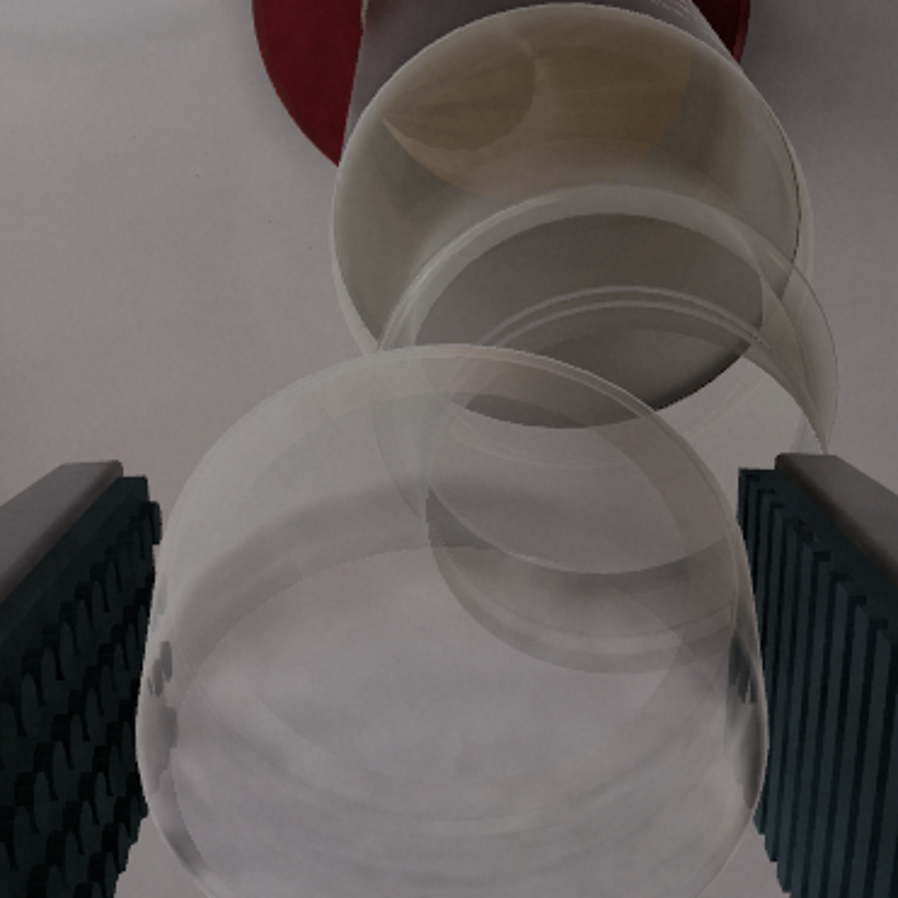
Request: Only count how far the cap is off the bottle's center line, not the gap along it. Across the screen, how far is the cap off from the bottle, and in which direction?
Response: 13.9 mm to the left
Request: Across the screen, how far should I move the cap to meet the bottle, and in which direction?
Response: 13.9 mm to the right
